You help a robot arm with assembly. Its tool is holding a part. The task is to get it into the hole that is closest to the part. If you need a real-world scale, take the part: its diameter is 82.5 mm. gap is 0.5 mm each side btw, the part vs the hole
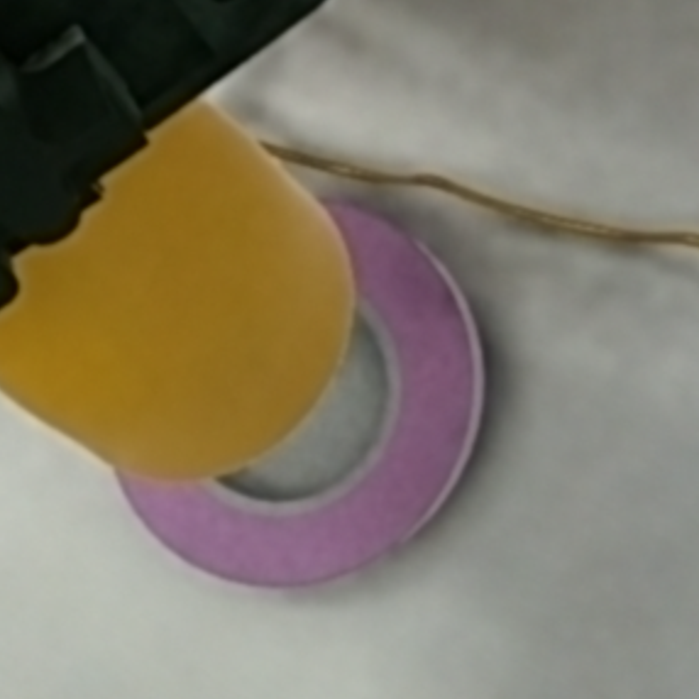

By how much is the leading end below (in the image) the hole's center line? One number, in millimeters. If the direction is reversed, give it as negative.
-15.2

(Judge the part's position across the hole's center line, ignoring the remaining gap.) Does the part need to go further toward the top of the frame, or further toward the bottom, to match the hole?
Further toward the bottom

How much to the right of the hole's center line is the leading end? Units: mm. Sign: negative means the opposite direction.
24.1

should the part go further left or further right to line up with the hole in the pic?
further left

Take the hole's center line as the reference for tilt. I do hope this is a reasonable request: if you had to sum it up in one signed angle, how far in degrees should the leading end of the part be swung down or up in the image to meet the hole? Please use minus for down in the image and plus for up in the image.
+16°
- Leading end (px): (196, 319)
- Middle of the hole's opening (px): (280, 392)
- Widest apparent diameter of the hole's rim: 223 px
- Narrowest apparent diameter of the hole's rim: 205 px
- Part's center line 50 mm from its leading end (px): (105, 245)
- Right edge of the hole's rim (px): (387, 375)
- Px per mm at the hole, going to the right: 2.5

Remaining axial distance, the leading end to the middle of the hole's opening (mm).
Hard to tell when looking along the axis: probably 153 to 201 mm. A look from the side would help.
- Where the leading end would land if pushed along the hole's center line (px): (338, 342)
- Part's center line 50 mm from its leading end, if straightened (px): (119, 306)
